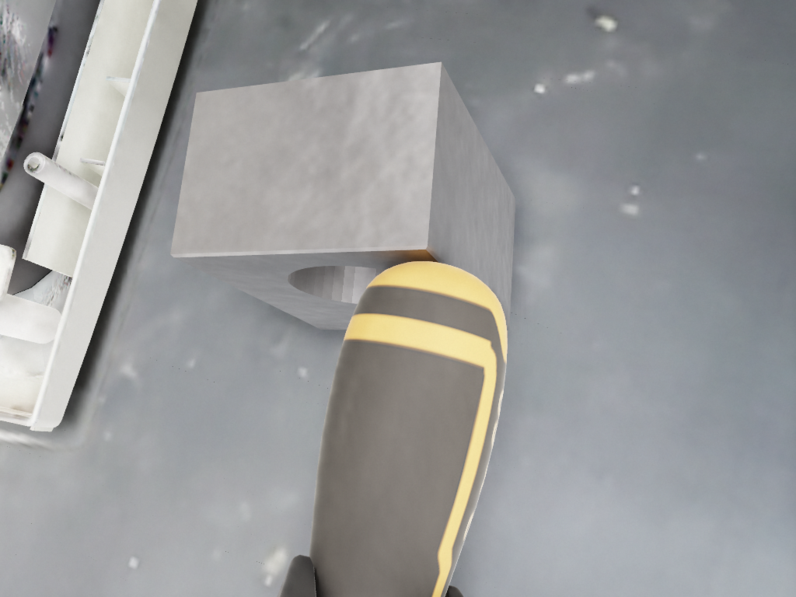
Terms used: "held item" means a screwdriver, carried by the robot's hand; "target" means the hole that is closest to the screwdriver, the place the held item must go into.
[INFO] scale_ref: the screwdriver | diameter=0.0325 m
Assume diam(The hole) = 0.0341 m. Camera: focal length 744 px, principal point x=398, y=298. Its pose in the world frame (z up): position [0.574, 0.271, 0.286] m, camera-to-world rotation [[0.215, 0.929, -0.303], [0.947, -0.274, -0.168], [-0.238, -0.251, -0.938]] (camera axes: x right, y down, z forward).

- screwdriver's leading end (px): x=443, y=267
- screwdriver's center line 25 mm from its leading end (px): x=415, y=390
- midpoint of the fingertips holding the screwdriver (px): x=367, y=591
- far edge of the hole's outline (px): x=363, y=304
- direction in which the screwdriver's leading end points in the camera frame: [0.23, -0.95, 0.19]
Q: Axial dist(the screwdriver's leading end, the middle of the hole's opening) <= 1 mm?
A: yes
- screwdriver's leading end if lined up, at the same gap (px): x=361, y=290
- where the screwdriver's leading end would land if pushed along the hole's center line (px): x=443, y=264
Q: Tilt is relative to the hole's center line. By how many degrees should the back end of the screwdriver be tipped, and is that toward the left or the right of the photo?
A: 8.6°, toward the right.
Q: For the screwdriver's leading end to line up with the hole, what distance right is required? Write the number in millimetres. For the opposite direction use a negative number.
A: -17.0
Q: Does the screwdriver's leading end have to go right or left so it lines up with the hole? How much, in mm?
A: 17.0 mm left
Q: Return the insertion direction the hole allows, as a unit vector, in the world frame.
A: [-0.95, 0.30, 0.00]
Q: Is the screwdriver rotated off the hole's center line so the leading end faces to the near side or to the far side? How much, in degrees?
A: 2.4° to the near side
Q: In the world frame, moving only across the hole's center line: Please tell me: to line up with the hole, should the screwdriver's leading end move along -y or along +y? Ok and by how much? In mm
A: 21.5 mm -y
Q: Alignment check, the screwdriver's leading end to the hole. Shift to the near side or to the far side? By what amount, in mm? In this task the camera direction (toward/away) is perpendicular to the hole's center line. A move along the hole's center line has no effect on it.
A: 23.9 mm to the far side
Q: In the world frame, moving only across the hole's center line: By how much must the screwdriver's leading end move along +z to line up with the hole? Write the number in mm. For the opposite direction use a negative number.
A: -18.7
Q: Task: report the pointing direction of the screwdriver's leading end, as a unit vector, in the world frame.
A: [-0.89, 0.45, 0.00]
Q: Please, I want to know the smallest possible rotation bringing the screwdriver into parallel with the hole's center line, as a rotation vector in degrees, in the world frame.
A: [0, 0, 9]
